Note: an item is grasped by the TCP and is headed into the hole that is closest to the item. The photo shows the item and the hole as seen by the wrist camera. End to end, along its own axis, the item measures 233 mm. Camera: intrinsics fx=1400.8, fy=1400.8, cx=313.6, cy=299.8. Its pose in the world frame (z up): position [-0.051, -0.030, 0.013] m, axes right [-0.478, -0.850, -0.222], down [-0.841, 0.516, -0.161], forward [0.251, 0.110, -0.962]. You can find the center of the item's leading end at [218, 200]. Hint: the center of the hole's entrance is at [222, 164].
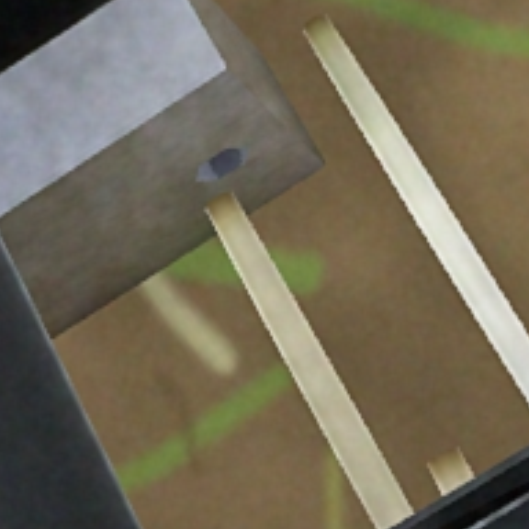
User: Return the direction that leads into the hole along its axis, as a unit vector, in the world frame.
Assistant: [1.00, 0.00, 0.00]

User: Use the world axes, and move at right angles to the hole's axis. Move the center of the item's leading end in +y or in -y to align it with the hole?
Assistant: -y

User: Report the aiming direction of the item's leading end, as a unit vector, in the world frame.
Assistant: [1.00, 0.01, 0.01]

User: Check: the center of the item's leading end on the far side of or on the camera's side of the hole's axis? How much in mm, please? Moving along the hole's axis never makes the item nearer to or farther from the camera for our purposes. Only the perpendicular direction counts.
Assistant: 4.4 mm to the far side

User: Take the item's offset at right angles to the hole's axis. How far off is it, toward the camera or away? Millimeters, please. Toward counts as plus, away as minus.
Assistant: -4.4 mm

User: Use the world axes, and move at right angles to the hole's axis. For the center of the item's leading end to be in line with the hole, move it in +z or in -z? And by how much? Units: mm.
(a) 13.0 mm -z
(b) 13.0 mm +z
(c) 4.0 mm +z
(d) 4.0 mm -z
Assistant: c

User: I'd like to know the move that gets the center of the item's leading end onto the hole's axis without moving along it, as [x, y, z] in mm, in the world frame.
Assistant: [0.0, -3.3, 4.0]
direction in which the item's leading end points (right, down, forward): [-0.49, -0.84, 0.24]
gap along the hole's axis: 2.3 mm
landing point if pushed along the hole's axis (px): [210, 185]
